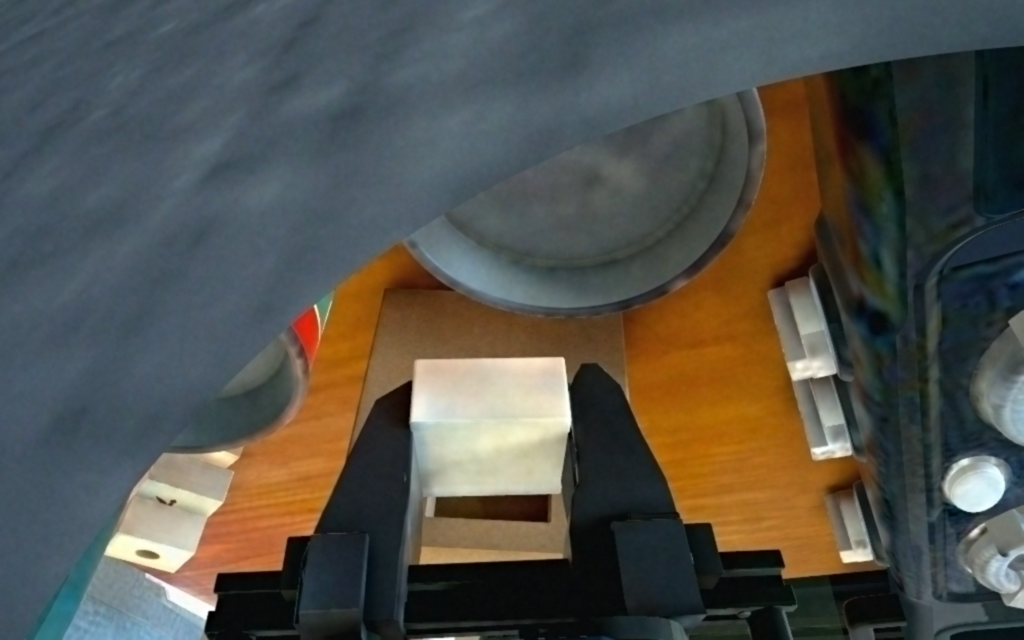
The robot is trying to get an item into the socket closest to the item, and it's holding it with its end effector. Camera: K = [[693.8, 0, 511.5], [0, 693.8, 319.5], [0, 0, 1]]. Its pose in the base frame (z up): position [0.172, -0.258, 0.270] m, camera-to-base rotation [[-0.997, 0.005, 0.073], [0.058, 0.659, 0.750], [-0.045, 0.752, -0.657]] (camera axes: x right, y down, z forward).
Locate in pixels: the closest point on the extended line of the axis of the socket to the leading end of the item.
(489, 443)

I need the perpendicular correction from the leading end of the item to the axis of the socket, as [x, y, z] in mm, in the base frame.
[0.7, 0.0, -5.5]

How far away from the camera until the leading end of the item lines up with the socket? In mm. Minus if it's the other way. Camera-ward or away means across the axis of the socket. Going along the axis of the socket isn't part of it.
5.6

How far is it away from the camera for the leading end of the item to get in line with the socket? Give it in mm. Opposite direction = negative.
5.6

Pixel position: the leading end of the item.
(490, 465)

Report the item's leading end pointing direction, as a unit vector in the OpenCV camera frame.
[-0.02, 0.67, 0.74]

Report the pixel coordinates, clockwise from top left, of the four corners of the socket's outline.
(432, 458), (551, 464), (551, 522), (424, 516)

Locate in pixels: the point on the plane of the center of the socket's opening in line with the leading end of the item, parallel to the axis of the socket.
(491, 510)

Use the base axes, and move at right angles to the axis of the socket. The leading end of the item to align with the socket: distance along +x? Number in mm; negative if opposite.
0.7

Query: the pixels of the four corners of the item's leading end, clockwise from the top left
(424, 437), (555, 434), (561, 494), (421, 497)

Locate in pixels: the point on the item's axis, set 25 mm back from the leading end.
(490, 400)

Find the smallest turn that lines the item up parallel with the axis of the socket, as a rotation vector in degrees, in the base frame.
[-1, 0, 0]

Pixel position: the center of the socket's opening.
(490, 489)

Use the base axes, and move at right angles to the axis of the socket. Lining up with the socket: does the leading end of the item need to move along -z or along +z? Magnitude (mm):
-z, 5.5 mm

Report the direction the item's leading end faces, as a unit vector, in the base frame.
[0.07, 1.00, 0.02]

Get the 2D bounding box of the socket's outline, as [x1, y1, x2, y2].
[424, 458, 551, 522]

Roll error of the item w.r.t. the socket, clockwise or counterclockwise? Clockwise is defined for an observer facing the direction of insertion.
counterclockwise

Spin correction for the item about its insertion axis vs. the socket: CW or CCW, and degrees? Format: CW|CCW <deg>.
CW 5

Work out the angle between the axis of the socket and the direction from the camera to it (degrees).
27 degrees
